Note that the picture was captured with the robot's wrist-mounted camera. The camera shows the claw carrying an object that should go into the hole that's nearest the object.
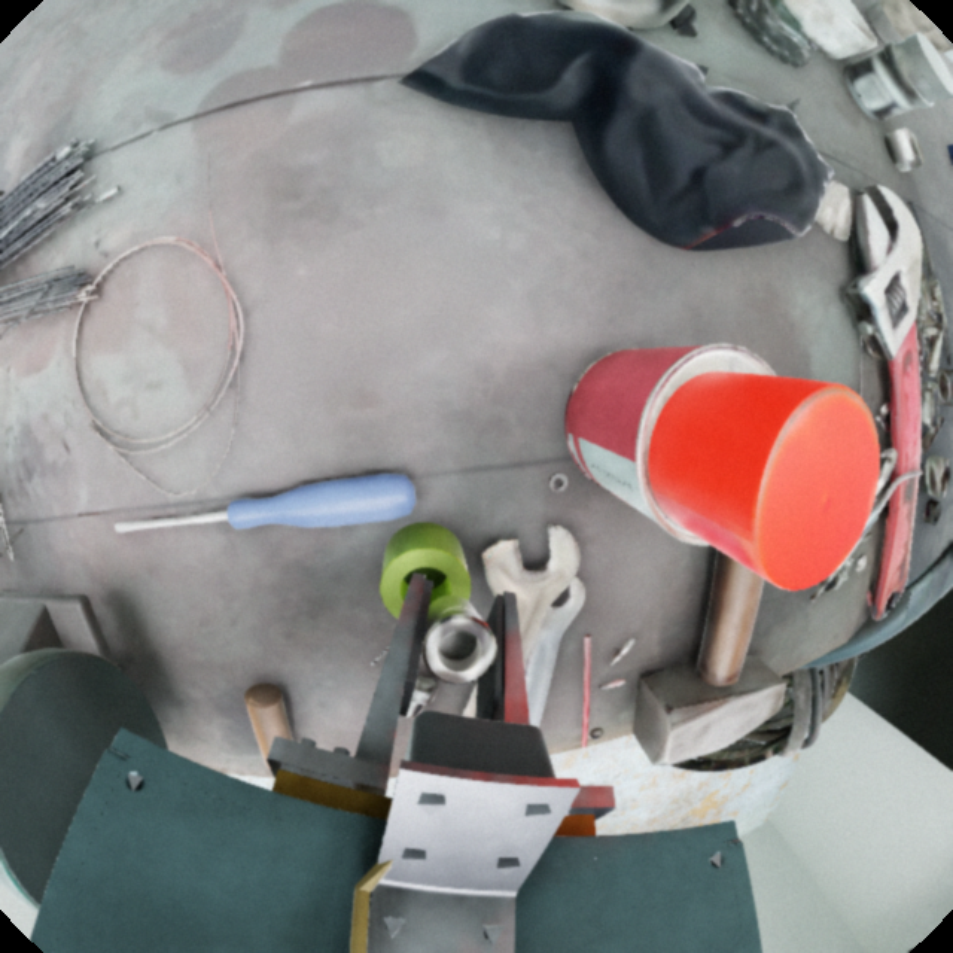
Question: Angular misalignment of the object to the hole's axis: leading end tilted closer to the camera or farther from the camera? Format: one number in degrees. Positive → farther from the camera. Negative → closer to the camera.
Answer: 20.7

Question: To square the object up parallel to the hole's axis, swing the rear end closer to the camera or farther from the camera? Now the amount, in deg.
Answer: 20.7° farther

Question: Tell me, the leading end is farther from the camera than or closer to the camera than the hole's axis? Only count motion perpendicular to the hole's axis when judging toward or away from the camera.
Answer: farther
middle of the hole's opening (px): (425, 590)
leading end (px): (450, 620)
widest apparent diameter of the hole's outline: 51 px
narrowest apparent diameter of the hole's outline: 45 px
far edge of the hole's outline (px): (428, 612)
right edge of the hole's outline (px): (451, 587)
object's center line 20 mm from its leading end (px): (454, 632)
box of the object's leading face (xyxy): [424, 595, 477, 646]
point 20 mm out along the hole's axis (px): (427, 614)
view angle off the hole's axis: 28.2°
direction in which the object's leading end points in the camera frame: [-0.12, 0.12, 0.98]
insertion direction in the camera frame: [-0.13, -0.23, 0.96]
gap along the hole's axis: 19.9 mm
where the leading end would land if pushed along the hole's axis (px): (447, 596)
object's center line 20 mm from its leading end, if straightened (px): (455, 650)
